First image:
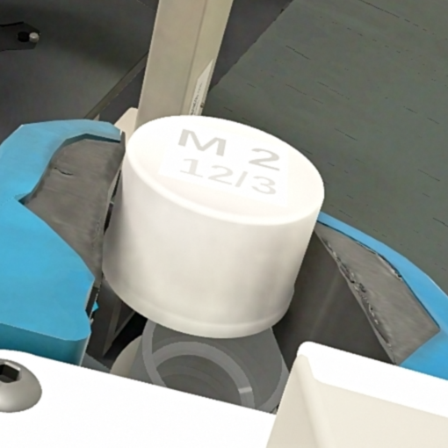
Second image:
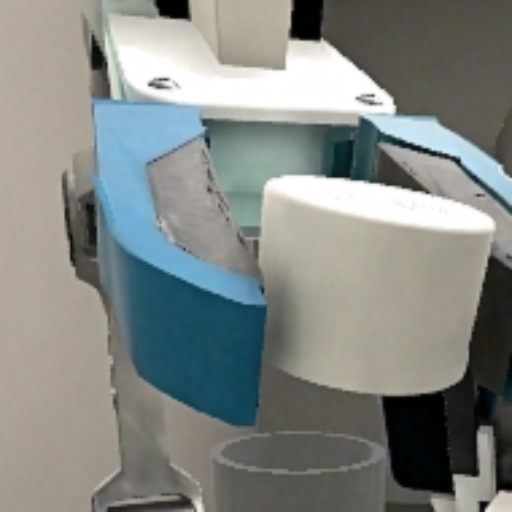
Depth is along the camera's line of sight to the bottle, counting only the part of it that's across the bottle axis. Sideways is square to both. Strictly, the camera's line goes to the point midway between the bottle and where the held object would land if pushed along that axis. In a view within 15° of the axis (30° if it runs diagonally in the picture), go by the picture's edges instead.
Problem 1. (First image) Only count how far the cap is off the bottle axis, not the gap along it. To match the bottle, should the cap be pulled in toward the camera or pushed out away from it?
Pulled in
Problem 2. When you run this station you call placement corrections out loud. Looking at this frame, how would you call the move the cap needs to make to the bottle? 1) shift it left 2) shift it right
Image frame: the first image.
2
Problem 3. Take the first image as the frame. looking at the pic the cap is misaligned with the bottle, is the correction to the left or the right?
to the right
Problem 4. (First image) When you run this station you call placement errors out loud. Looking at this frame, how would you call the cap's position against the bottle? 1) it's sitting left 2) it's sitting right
1
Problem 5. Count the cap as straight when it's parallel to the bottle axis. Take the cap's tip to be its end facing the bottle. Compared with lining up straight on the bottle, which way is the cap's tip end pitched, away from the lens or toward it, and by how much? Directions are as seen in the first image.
Toward the lens, 16.6°
